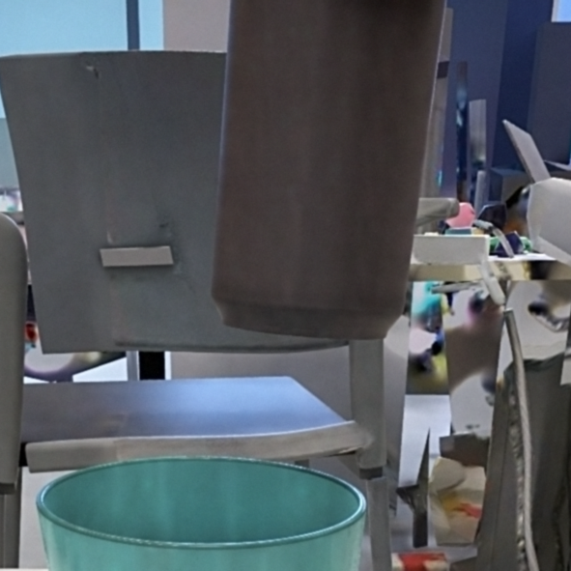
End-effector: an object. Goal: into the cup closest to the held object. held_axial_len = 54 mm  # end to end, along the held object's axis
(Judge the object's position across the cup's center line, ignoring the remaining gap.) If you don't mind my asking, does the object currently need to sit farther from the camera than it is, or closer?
closer
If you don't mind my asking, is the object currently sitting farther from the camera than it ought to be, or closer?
farther
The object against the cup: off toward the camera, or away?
away
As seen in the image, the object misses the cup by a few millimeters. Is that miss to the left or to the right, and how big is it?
To the right, 14.4 mm
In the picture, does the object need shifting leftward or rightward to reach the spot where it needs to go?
It needs shifting leftward.
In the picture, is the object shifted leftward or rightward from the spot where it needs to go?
It's shifted rightward.
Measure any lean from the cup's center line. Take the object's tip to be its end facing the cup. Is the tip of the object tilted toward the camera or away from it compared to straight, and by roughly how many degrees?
Toward the camera, 2°
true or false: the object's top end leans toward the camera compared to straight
false
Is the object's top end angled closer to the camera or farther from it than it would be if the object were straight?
It's angled farther from the camera.
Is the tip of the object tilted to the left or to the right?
The tip is tilted to the left.
